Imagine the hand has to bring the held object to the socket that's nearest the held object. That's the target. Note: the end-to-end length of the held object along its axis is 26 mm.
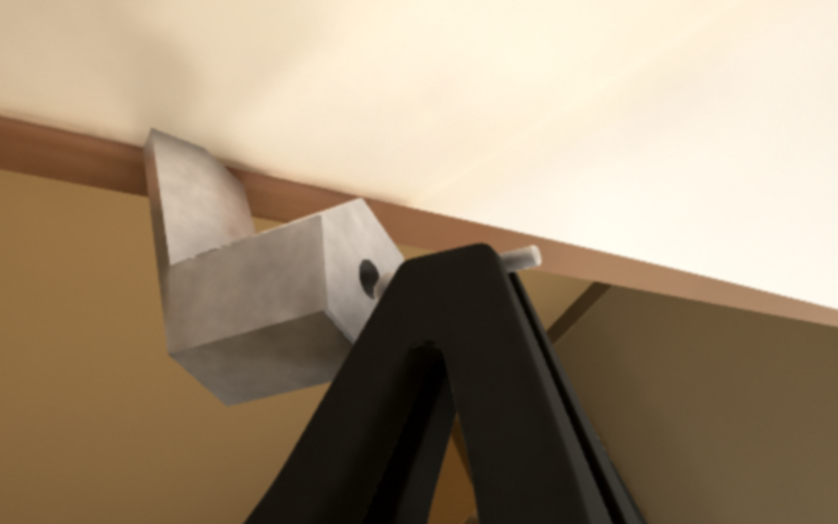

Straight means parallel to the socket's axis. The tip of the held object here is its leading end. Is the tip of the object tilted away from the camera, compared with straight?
Yes
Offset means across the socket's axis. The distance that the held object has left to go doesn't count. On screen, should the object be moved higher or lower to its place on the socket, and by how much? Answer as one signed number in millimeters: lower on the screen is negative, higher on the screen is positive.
+2.6 mm
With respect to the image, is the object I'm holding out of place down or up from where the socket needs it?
down
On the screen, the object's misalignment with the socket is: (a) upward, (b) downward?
(b) downward
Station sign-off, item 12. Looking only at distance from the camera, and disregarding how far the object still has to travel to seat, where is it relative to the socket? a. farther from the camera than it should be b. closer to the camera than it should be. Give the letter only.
b
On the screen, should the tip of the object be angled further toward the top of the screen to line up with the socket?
No
